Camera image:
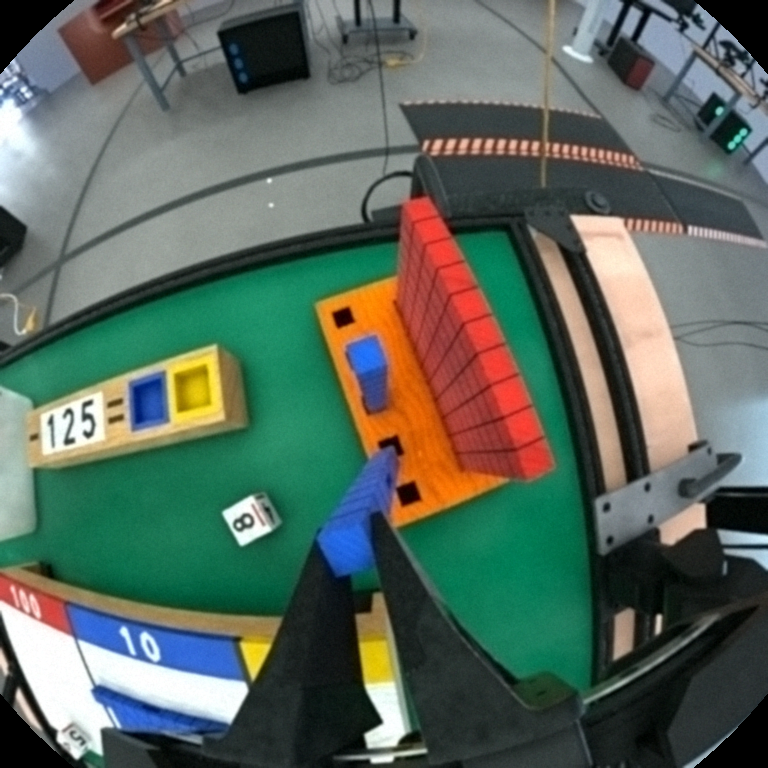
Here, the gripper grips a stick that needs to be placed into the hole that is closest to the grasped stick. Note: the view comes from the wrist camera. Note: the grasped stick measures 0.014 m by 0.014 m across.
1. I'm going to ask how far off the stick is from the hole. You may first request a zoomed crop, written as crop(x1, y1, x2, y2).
crop(340, 410, 440, 510)
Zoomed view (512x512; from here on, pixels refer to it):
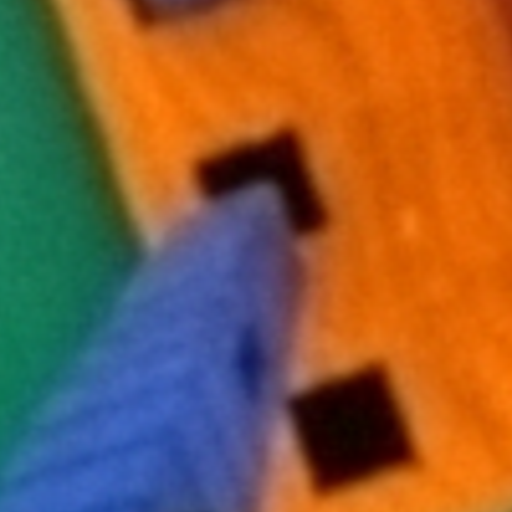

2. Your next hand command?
Tilt the stick's top 5° right and 11° up in the image, pivoting on its lower end. Move the stick 3.0 mm right and 7.3 mm up in the image. Then guide it straight in.
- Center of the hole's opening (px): (262, 194)
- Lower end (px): (242, 246)
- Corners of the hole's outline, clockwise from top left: (187, 160), (295, 120), (336, 227), (228, 268)
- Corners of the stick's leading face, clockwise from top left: (173, 216), (271, 179), (310, 275), (212, 312)
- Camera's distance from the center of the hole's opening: 24.7 cm
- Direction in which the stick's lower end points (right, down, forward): [0.09, 0.02, 1.00]
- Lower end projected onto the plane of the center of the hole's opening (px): (241, 245)
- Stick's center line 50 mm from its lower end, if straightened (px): (245, 250)
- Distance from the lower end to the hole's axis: 7.8 mm
